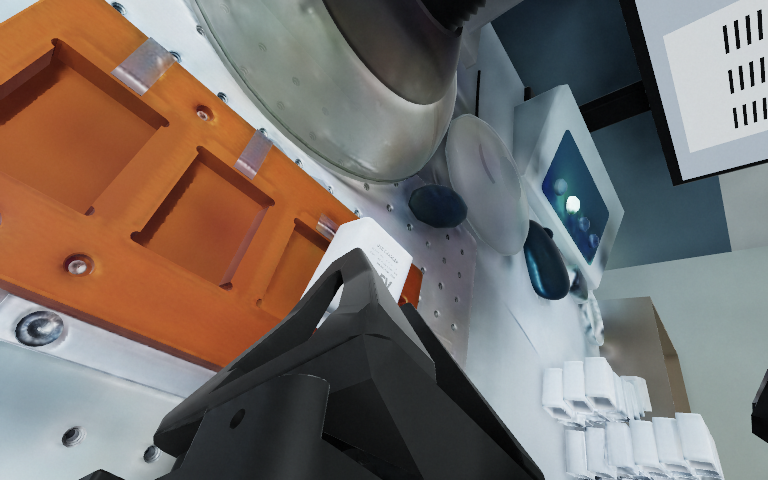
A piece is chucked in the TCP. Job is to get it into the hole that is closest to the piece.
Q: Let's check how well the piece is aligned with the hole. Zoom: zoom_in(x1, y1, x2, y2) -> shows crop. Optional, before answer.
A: zoom_in(210, 180, 490, 460)
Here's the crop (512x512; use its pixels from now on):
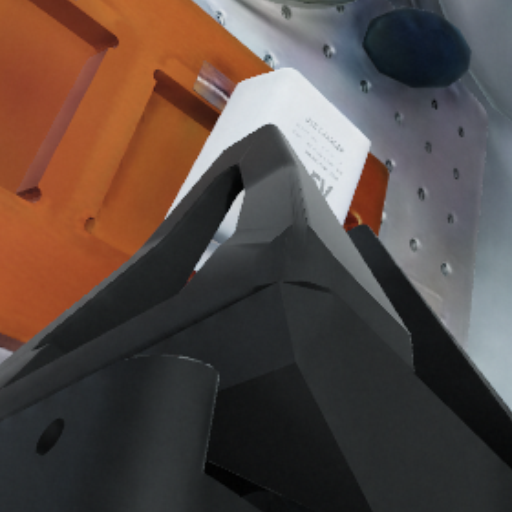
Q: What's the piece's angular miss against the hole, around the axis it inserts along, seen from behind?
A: 4 degrees clockwise
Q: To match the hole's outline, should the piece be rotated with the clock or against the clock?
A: against
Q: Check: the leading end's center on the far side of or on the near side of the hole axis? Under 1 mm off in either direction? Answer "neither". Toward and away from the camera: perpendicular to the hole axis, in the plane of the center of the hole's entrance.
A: far side
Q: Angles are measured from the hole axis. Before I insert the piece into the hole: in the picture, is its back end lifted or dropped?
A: Dropped
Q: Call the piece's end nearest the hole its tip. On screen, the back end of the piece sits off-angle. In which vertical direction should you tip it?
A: Up
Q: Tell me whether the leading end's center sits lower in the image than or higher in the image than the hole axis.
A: lower
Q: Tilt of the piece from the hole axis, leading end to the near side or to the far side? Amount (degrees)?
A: far side, 6°
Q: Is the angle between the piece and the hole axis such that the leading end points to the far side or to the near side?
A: far side
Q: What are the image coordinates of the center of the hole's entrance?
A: (181, 179)
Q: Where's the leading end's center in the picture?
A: (243, 192)
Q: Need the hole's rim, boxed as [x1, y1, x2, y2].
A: [81, 65, 257, 297]
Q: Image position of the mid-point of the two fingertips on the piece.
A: (300, 191)
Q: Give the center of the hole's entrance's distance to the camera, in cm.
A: 17.3 cm
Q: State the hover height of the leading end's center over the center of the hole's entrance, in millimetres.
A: 14.5 mm
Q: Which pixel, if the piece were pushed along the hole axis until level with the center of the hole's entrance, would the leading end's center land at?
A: (206, 199)
